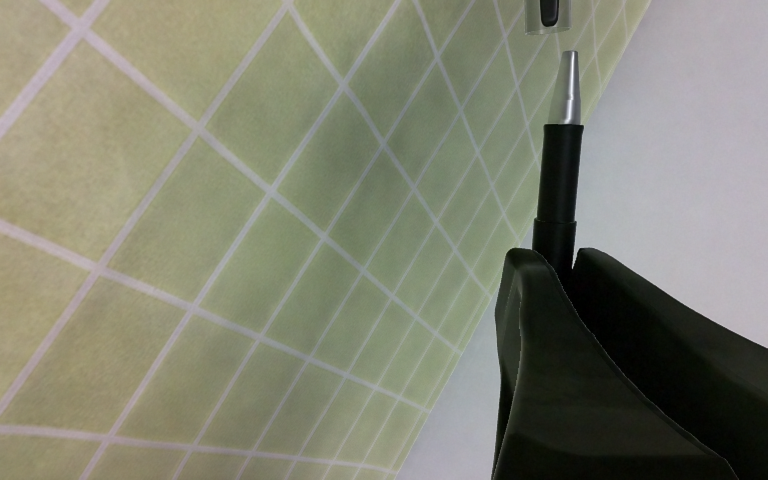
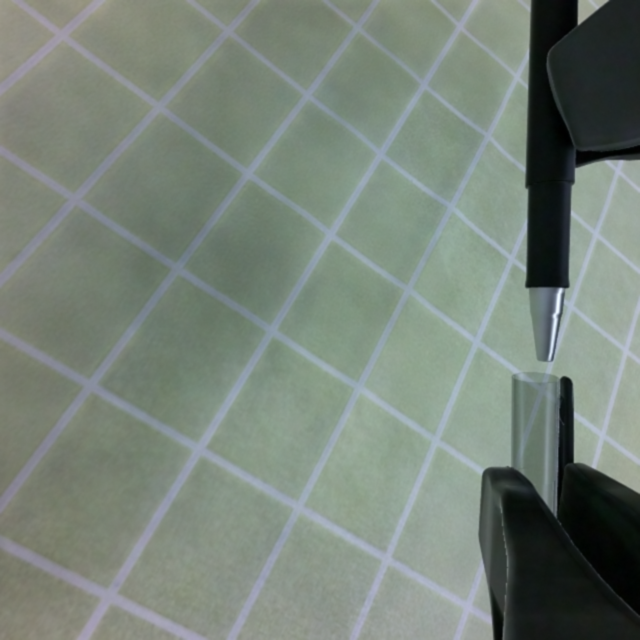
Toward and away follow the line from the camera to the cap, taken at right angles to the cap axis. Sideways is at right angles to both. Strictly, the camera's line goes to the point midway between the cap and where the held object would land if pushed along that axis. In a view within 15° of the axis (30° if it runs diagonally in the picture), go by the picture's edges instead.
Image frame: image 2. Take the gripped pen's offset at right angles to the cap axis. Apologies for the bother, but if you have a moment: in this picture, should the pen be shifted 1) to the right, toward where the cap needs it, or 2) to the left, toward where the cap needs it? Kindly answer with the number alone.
2
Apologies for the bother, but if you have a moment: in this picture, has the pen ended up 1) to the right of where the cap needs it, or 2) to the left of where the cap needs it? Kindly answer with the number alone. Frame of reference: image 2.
1
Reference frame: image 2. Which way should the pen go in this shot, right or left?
It should go left.
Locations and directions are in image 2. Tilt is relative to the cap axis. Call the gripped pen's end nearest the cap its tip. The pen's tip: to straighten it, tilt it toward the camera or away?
Away, by 6°.
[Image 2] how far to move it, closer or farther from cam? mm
farther, 4.1 mm
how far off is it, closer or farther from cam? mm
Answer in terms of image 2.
closer, 4.1 mm
